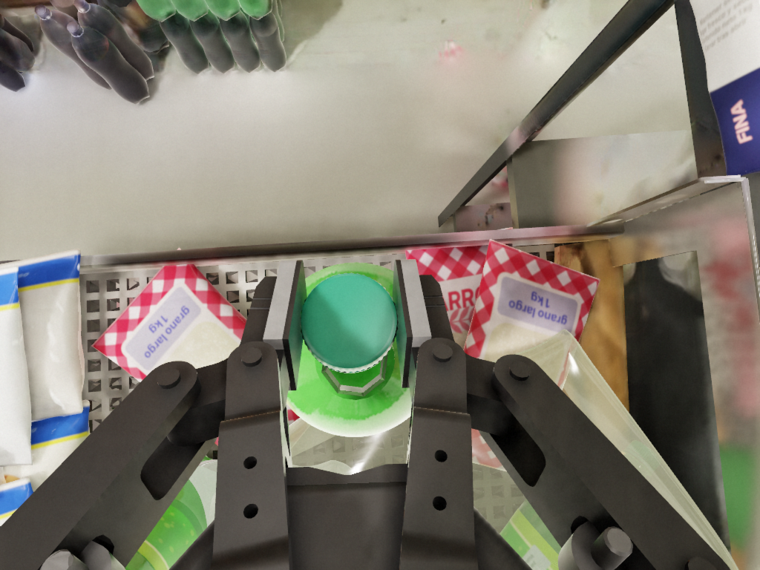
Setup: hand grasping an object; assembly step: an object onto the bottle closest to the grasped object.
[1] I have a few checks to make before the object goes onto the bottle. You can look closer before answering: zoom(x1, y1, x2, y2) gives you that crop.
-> zoom(220, 170, 480, 430)
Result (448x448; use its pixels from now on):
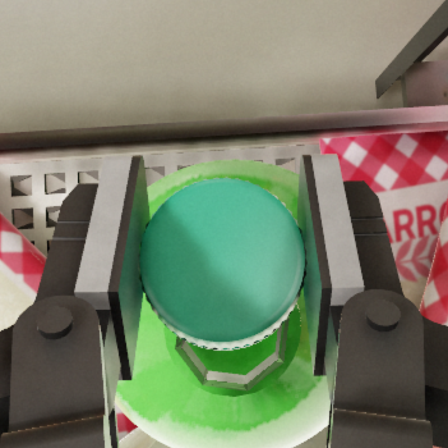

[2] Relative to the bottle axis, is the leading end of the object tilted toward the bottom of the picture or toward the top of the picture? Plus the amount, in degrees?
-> down, 9.2 degrees

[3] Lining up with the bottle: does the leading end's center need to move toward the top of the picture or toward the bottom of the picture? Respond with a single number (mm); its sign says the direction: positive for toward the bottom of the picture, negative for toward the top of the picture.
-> +14

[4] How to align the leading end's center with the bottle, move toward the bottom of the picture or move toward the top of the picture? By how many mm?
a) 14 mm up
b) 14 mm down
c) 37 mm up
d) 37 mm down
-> b

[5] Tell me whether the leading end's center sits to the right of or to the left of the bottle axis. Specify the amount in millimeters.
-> left, 2 mm

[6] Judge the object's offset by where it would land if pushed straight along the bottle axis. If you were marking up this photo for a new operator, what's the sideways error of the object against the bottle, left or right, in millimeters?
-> Left, 2 mm

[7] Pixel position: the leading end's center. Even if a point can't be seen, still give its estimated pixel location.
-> x=224, y=270

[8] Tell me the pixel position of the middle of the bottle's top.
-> x=232, y=333

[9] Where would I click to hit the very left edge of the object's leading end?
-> x=145, y=270

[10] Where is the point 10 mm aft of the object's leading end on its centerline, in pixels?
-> x=223, y=262

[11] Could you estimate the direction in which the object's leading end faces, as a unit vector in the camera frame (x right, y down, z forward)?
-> [-0.05, 0.23, 0.97]

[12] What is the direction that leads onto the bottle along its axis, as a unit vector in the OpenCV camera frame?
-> [-0.05, 0.07, 1.00]

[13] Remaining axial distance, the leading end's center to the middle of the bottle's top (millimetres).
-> Can't tell exactly when looking along the axis: about 10 to 28 mm. A look from the side would settle it.

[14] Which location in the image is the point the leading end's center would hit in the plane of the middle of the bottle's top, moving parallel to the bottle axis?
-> x=225, y=268

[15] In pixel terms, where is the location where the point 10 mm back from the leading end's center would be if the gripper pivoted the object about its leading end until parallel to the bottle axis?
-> x=223, y=271
